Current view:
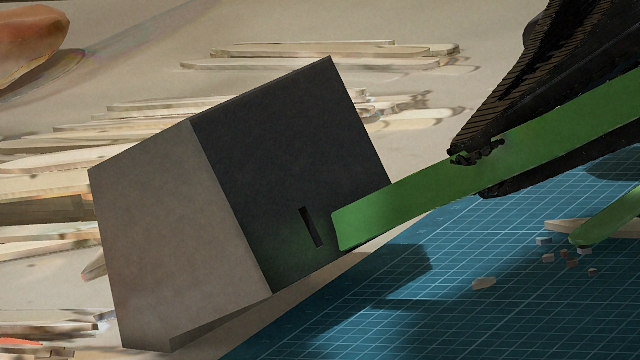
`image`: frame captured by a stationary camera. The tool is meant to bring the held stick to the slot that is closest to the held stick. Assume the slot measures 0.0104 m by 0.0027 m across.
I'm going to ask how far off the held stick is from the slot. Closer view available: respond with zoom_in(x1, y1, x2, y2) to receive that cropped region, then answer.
zoom_in(260, 110, 480, 330)
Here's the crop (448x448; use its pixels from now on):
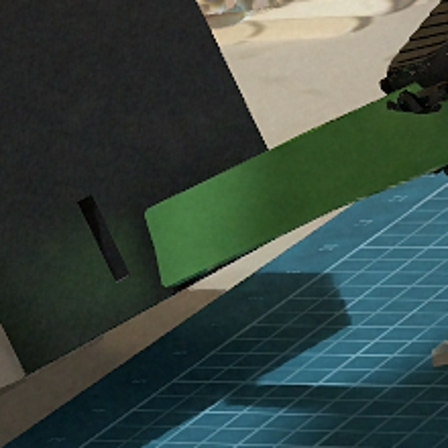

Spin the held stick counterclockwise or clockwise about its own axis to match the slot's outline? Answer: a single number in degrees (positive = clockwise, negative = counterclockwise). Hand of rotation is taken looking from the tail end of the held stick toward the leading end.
-15

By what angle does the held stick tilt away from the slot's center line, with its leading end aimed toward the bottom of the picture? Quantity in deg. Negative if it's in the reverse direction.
1

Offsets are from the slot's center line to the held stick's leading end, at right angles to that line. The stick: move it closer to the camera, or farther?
Closer

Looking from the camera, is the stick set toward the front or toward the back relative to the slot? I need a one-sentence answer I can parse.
It is set toward the back.

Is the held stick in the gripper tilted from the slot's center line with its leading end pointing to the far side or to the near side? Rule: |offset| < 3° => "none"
none

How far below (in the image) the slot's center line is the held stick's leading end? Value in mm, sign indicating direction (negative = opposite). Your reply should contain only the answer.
3.6

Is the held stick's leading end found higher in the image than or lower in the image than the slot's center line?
lower
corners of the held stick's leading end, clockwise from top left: (141, 211), (152, 210), (174, 286), (163, 288)
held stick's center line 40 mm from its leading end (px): (395, 138)
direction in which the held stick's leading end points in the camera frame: [-0.65, 0.32, 0.68]
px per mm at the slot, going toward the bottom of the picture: 8.6
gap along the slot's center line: 1.6 mm
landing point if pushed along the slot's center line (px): (148, 253)
